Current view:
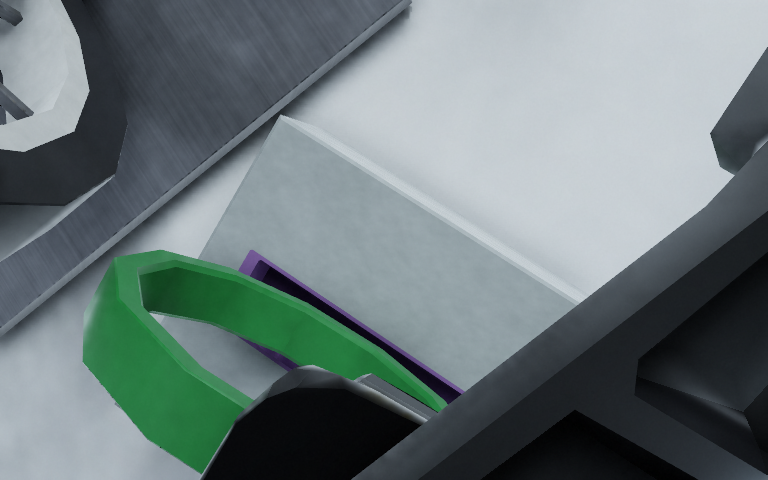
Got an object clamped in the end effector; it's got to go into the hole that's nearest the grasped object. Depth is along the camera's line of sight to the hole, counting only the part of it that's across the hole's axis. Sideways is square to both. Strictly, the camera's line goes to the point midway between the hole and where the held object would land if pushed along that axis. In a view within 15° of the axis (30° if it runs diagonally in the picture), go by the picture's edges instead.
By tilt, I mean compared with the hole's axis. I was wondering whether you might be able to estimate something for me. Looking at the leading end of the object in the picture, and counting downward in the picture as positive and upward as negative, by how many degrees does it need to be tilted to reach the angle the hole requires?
+4.0°

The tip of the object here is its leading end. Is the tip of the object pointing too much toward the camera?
No

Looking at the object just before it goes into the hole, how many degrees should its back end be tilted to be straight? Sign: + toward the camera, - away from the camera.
-3.2°

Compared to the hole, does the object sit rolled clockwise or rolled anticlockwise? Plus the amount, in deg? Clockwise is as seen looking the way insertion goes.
1.0° anticlockwise
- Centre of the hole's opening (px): (346, 362)
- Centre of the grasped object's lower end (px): (331, 348)
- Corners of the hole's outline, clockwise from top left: (259, 258), (479, 405), (437, 470), (222, 321)
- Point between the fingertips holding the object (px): (385, 471)
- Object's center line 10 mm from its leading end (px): (321, 357)
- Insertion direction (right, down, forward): [0.23, -0.02, 0.97]
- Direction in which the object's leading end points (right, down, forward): [0.15, -0.06, 0.99]
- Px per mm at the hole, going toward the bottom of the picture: 4.4
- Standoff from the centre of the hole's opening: 5.2 mm
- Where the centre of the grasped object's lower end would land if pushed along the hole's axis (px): (338, 345)
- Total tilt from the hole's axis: 5.1°
